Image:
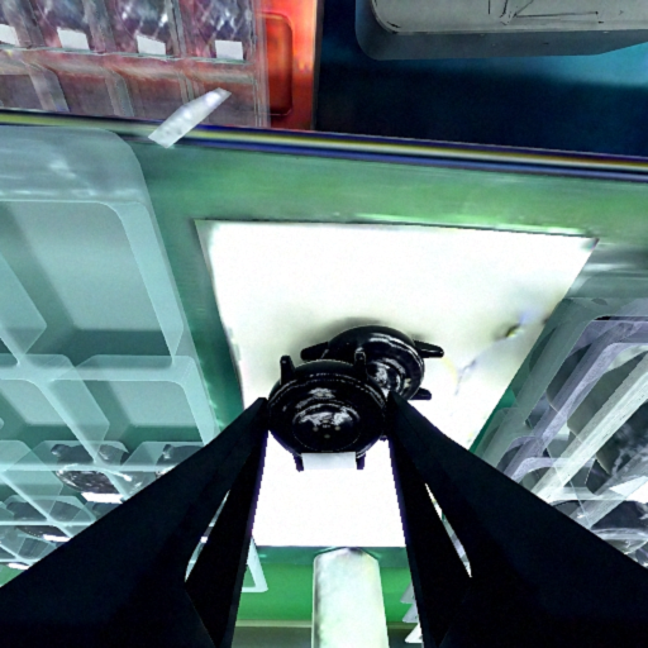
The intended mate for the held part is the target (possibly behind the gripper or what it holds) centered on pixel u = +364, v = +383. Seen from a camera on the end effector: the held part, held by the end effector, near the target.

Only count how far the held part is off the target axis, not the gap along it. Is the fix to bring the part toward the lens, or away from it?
Toward the lens, 3 mm.

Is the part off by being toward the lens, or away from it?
Away from the lens, 3 mm.

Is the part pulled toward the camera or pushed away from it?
pushed

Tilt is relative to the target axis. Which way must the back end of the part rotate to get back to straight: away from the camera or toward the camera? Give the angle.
Away from the camera, 7°

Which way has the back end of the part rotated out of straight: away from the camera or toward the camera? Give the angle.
Toward the camera, 7°

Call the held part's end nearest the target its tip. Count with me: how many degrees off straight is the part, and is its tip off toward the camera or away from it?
7 degrees, away from the camera.

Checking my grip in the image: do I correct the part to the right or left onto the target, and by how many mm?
Right, 15 mm

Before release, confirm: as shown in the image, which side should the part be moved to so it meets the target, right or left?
Right

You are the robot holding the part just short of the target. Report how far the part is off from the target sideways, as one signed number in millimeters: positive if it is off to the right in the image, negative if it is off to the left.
-15 mm
